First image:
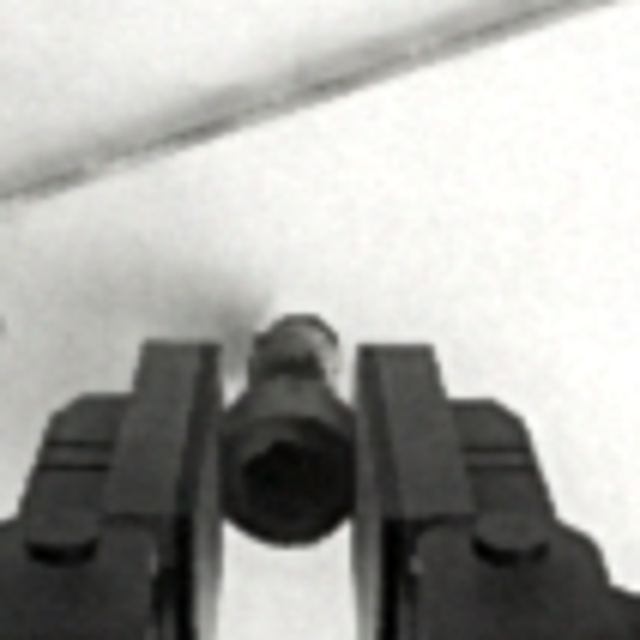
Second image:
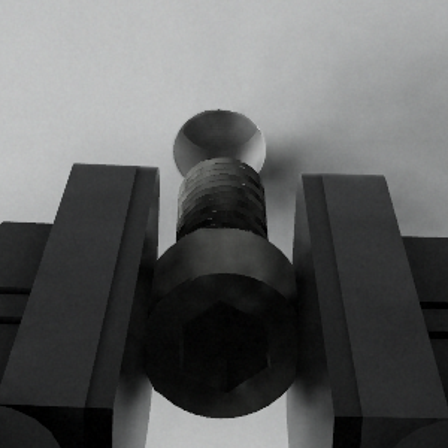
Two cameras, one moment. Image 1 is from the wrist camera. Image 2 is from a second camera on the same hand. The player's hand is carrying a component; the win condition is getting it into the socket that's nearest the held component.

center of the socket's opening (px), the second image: x=219, y=151
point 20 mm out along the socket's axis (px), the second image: x=219, y=253
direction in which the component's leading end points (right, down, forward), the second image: [-0.05, -0.27, 0.96]
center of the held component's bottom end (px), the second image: x=221, y=193
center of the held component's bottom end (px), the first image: x=293, y=358
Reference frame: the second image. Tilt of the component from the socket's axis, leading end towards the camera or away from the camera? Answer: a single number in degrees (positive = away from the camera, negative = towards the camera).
3
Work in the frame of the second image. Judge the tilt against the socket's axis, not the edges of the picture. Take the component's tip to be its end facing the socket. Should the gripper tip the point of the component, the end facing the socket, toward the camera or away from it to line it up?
Toward the camera
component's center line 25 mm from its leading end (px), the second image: x=223, y=326
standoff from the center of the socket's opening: 5.9 mm
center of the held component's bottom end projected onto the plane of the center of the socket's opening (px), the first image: x=294, y=340
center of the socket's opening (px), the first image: x=296, y=355
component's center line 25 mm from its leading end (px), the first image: x=287, y=466
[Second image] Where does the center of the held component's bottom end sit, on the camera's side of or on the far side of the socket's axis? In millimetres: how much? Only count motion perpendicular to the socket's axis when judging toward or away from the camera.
far side, 1.6 mm
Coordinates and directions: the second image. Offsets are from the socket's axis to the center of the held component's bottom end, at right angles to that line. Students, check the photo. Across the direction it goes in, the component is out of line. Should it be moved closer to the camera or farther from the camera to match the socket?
Closer
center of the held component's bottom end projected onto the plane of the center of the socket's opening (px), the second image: x=221, y=166
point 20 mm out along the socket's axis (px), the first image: x=292, y=425
